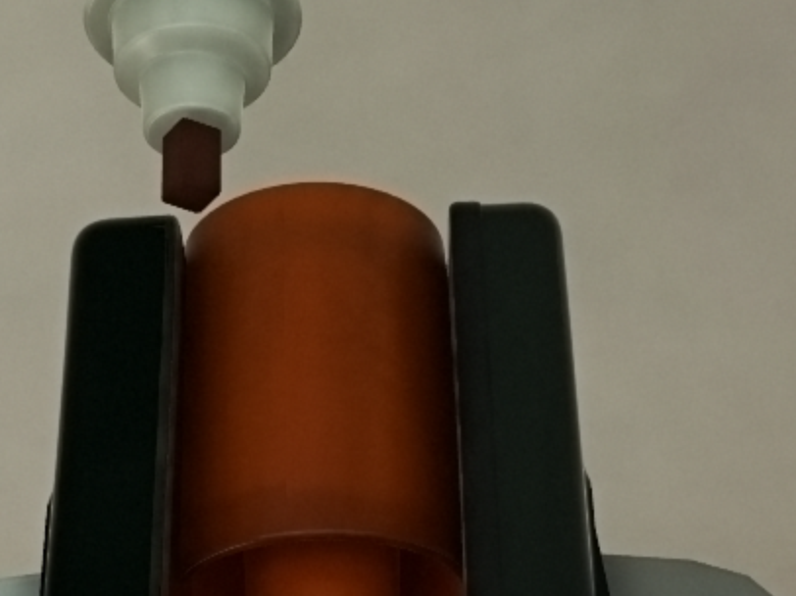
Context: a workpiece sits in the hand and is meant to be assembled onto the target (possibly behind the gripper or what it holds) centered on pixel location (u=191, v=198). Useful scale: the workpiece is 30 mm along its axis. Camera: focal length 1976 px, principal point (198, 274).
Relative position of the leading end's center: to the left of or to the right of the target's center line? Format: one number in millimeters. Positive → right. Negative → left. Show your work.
Leading end at (313, 252), target at (191, 198)
Gap along the axis ≈ 10.8 mm
Pushed straight on, it lands at (309, 127)
Its miss has a component of 118.8 px right
Scale that way ≈ 13.41 px/mm
Offset = 118.8 / 13.41 = 8.9 mm
Answer: 8.9
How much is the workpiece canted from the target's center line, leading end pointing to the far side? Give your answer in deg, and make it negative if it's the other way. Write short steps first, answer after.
If it were straight, the workpiece would be seen about 58° from end-on
It's seen about 58° from end-on
Its tail end leans 58 - 58 = 0°
Answer: 0
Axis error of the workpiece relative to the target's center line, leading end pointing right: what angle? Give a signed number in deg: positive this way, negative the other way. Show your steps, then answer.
Leading end at (313, 252)
20 mm back along its center line: (320, 515)
If it were straight, that would be at (321, 515)
The difference has a component of 0.7 px left
At about 15.55 px/mm, that's 0.7 / 15.55 = 0.0 mm
Its tail end leans asin(0.0 / 20) = 0° that way
Answer: 0
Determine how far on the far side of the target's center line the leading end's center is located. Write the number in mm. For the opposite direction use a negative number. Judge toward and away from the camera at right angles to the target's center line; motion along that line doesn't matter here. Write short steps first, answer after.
Leading end at (313, 252), target at (191, 198)
Gap along the axis ≈ 10.8 mm
Pushed straight on, it lands at (309, 127)
Its miss has a component of 70.0 px to the near side
Scale that way ≈ 7.7 px/mm
Offset = 70.0 / 7.7 = 9.1 mm
Answer: -9.1
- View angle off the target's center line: 56°
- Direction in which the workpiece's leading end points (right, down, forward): [0.01, -0.85, 0.53]
